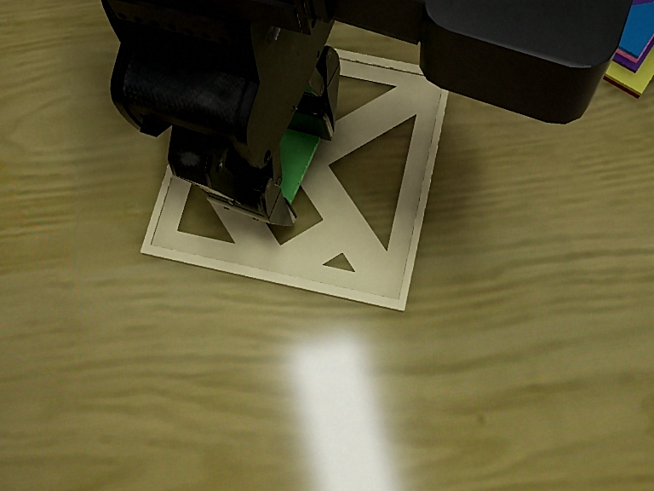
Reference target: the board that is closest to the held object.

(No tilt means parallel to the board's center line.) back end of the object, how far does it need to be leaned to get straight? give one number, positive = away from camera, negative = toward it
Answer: -6.6°

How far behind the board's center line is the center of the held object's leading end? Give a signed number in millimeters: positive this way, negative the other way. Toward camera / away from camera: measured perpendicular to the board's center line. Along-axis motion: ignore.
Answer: -2.5

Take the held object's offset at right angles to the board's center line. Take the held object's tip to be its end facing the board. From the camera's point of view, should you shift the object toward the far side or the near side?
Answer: The far side

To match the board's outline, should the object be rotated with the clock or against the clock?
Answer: against

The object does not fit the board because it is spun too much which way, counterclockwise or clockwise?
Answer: clockwise

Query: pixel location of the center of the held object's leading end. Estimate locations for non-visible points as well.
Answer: (265, 163)

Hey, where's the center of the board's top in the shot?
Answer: (302, 159)

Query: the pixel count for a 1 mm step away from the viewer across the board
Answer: 1.8

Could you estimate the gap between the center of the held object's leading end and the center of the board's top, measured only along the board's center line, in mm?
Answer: 6.7 mm

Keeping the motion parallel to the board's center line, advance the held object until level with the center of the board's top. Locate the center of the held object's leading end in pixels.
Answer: (266, 169)
